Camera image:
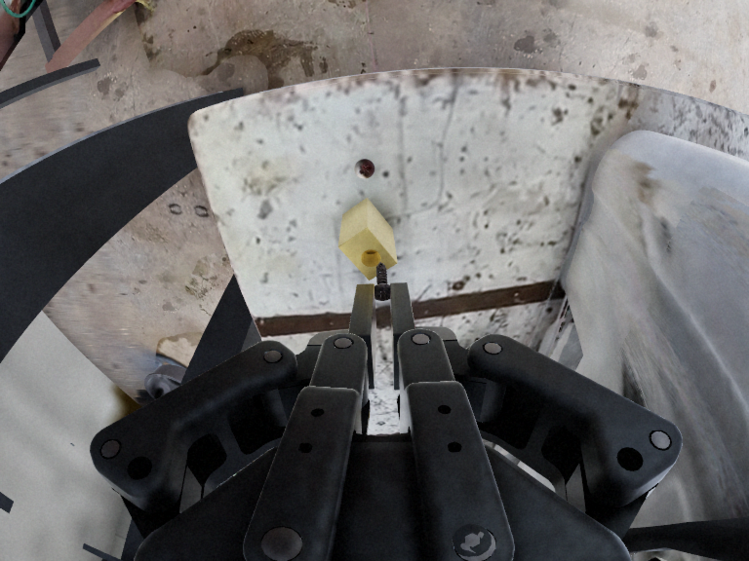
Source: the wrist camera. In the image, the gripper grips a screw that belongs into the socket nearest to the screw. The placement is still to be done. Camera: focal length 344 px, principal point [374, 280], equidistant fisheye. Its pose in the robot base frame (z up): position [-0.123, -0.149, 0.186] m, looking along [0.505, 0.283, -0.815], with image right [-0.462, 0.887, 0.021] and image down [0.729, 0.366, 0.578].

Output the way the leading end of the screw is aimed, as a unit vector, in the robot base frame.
[-0.26, -0.15, -0.95]
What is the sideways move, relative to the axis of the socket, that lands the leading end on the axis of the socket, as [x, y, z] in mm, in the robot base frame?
[0.7, -4.2, 0.0]
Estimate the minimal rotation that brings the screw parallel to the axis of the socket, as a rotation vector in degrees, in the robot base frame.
[9, -15, 0]
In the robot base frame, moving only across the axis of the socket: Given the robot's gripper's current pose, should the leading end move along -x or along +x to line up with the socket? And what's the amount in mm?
+x, 0.7 mm
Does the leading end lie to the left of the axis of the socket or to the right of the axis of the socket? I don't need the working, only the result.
right
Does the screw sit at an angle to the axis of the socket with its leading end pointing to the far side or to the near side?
near side
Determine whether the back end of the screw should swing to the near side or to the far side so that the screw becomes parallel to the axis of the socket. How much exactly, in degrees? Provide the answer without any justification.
near side, 17.5°
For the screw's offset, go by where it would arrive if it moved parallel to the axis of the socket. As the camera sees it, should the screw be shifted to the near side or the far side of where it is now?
the near side
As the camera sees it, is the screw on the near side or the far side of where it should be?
the far side
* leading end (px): [380, 262]
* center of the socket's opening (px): [370, 258]
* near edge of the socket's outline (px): [370, 249]
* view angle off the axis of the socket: 31.7°
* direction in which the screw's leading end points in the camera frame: [-0.03, -0.80, 0.60]
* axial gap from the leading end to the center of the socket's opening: 1.4 mm
